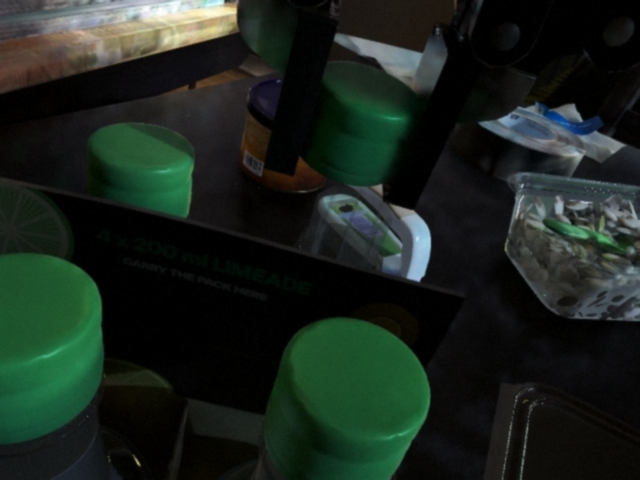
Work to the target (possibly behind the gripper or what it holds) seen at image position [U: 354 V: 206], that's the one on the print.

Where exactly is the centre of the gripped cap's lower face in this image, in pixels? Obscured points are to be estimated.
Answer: [344, 155]
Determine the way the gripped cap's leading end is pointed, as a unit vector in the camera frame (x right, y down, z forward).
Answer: [-0.27, 0.72, 0.64]
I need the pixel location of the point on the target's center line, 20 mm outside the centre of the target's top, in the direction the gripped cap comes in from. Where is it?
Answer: [377, 136]
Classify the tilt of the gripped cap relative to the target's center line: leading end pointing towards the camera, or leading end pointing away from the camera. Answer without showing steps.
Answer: Away
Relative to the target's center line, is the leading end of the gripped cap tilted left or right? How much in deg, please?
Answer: Left, 3.5°
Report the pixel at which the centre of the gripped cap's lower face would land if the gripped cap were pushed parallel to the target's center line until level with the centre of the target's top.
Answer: [332, 198]
